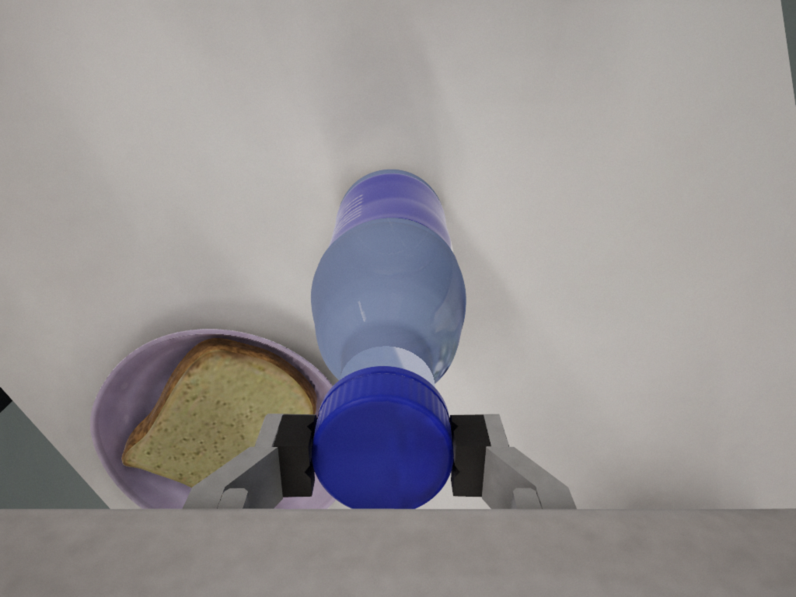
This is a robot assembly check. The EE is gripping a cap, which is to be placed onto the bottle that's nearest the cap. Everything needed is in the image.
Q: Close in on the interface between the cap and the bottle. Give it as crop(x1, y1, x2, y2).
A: crop(280, 250, 530, 500)
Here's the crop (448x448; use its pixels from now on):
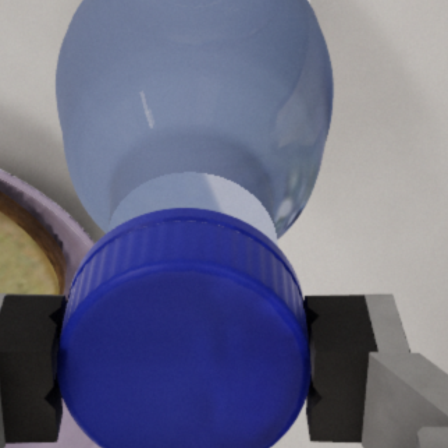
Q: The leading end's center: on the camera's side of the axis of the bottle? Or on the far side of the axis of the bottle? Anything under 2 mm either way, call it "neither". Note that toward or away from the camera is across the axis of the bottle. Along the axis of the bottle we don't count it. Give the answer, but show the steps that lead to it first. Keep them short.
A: Leading end at [186, 313], bottle at [193, 245]
Gap along the axis ≈ 30.3 mm
Pushed straight on, it lands at [187, 217]
Its miss has a component of 28.1 px towards the camera
Scale that way ≈ 4.24 px/mm
Offset = 28.1 / 4.24 = 6.6 mm
=> camera's side
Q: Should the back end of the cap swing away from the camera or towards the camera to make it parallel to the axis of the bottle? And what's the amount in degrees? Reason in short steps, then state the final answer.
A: If it were straight, the cap would be seen about 38° from end-on
It's seen about 31° from end-on
Its back end leans 38 - 31 = 7° towards the camera, so its leading end points away from the camera
=> away, 7°
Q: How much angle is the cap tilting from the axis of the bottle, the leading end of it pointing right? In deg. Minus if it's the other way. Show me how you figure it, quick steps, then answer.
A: Leading end at [186, 313]
10 mm back along its center line: [184, 346]
If it were straight, that would be at [185, 352]
The difference has a component of 1.1 px left
At about 6.16 px/mm, that's 1.1 / 6.16 = 0.2 mm
Its back end leans asin(0.2 / 10) = 1° that way, so its leading end points right
=> 1
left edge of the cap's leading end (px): [67, 311]
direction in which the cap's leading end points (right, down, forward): [0.00, -0.32, 0.95]
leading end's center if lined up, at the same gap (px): [192, 344]
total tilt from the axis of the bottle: 6°
